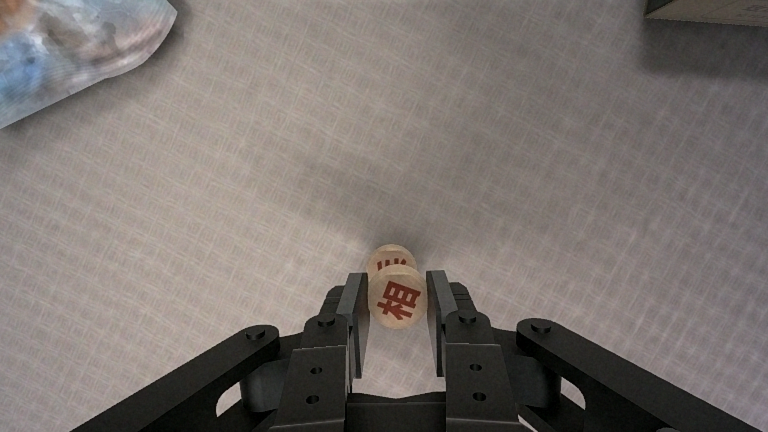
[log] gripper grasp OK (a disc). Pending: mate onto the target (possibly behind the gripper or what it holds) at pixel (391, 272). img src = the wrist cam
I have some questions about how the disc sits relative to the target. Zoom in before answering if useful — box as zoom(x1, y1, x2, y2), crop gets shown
zoom(300, 230, 430, 360)
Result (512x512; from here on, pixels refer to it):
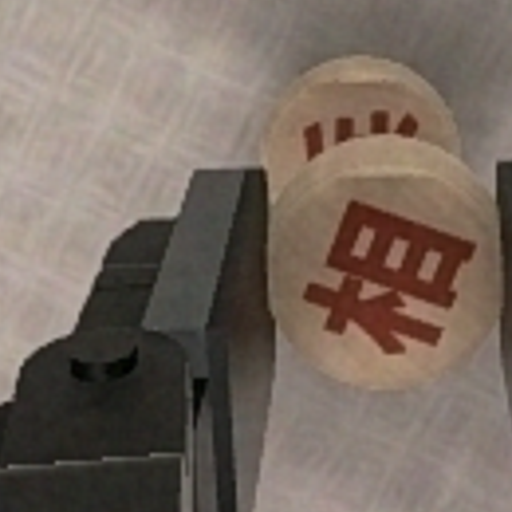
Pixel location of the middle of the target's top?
(360, 167)
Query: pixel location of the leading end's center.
(385, 238)
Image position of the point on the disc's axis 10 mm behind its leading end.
(385, 280)
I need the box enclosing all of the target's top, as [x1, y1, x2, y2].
[265, 73, 456, 261]
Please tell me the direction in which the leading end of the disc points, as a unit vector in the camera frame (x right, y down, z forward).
[0.03, -0.22, 0.98]
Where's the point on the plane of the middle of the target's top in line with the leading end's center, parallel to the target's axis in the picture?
(380, 167)
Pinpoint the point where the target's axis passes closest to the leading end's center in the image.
(361, 238)
